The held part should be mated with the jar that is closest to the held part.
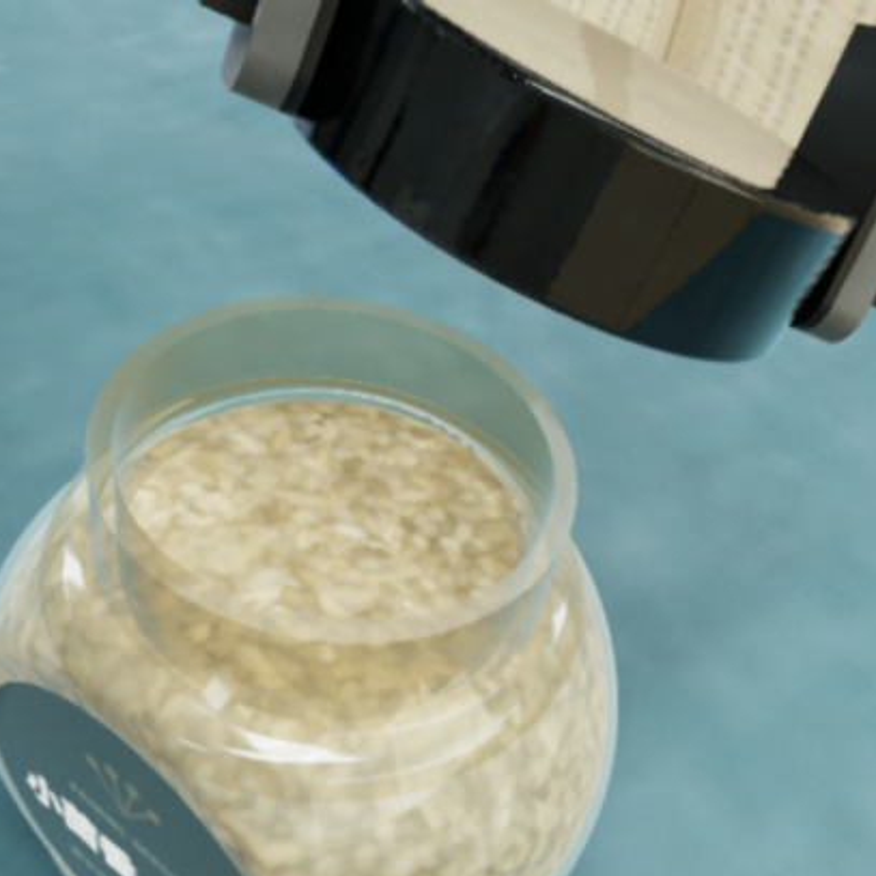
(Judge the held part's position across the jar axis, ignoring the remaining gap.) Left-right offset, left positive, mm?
-17.8 mm
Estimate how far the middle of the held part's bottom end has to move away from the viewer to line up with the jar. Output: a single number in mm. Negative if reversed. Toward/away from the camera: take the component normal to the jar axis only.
-19.2
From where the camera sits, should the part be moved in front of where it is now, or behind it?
in front
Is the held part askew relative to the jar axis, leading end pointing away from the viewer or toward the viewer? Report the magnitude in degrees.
Toward, 16°
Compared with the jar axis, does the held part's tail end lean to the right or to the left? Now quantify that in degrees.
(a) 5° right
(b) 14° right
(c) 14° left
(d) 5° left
b
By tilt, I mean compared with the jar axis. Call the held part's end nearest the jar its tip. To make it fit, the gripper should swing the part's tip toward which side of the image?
Right
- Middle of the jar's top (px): (342, 446)
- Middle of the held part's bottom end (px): (537, 211)
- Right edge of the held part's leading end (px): (768, 327)
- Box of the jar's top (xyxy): [84, 295, 575, 643]
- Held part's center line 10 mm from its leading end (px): (576, 136)
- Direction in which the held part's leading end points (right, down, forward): [-0.45, 0.77, 0.46]
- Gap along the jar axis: 27.4 mm
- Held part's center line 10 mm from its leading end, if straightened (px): (557, 137)
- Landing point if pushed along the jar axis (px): (494, 379)
